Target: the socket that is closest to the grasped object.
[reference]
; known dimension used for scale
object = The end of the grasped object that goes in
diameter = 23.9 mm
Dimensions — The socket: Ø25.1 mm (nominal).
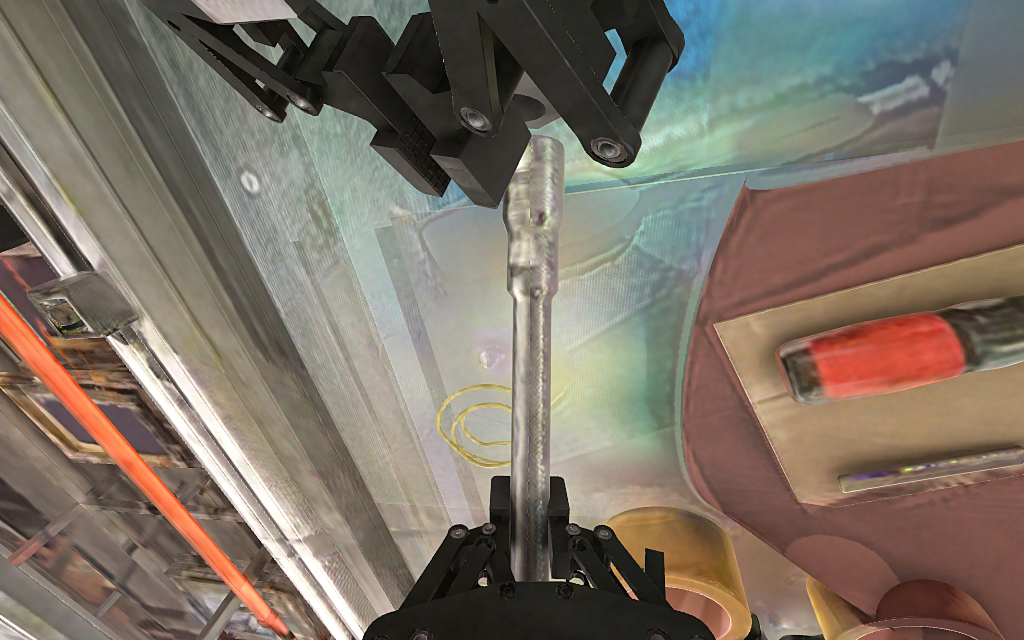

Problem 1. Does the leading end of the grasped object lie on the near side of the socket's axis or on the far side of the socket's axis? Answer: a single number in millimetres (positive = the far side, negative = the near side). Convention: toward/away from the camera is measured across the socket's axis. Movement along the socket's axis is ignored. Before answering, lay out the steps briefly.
Leading end at x=533, y=148, socket at x=514, y=108
Gap along the axis ≈ 15.6 mm
Pushed straight in, it lands at x=536, y=108
Its miss has a component of 2.4 px to the near side
Scale that way ≈ 1.11 px/mm
Offset = 2.4 / 1.11 = 2.2 mm
Answer: -2.2
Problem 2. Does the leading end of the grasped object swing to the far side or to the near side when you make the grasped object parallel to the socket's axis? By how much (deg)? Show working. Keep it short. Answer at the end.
If it were straight, the grasped object would be seen about 71° from end-on
It's seen about 65° from end-on
Its tail end leans 71 - 65 = 6° to the near side, so its leading end points to the far side
Answer: 6° to the near side
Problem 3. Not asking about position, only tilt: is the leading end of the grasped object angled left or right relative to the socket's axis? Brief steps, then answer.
Leading end at x=533, y=148
50 mm back along its center line: x=532, y=274
If it were straight, that would be at x=524, y=276
The difference has a component of 7.5 px right
At about 2.54 px/mm, that's 7.5 / 2.54 = 3.0 mm
Its tail end leans asin(3.0 / 50) = 3° that way, so its leading end points left
Answer: left
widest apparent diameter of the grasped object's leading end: 61 px
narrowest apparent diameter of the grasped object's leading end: 28 px
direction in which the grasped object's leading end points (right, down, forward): [0.01, -1.00, 0.06]
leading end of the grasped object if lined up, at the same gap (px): x=511, y=149
